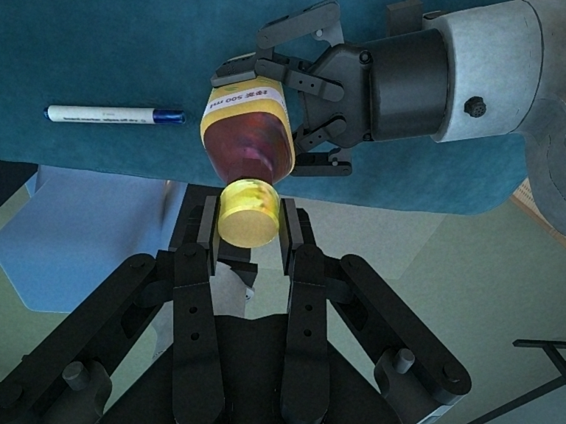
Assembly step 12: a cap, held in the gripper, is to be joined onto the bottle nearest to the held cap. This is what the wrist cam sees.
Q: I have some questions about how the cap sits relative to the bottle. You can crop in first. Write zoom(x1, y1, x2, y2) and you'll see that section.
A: zoom(200, 140, 300, 240)
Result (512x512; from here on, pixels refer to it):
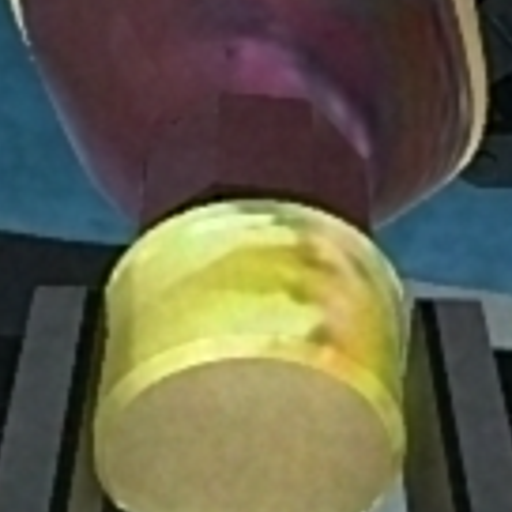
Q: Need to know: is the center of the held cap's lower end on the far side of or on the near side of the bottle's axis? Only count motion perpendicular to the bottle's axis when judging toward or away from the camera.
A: far side
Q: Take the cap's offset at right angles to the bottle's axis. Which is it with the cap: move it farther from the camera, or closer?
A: Move it closer to the camera, 2 mm.
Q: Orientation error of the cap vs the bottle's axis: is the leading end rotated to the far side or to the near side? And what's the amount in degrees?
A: 0.5° to the near side
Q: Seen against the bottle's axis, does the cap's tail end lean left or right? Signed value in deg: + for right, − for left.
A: 0.8
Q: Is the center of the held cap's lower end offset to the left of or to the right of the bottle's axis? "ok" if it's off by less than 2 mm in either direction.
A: ok
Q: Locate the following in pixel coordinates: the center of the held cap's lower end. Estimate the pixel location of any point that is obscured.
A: (255, 318)
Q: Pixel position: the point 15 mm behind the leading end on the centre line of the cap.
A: (255, 409)
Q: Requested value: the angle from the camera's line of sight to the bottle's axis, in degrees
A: 37.2
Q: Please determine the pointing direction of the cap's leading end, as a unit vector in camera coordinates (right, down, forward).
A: [-0.08, -0.65, 0.75]
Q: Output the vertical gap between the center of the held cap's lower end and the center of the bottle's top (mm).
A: 4
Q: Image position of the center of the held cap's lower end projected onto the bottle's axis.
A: (252, 307)
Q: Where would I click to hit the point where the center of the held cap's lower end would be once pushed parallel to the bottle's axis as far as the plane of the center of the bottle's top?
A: (256, 294)
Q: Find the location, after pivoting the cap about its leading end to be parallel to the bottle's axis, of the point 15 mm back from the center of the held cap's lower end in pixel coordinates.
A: (253, 408)
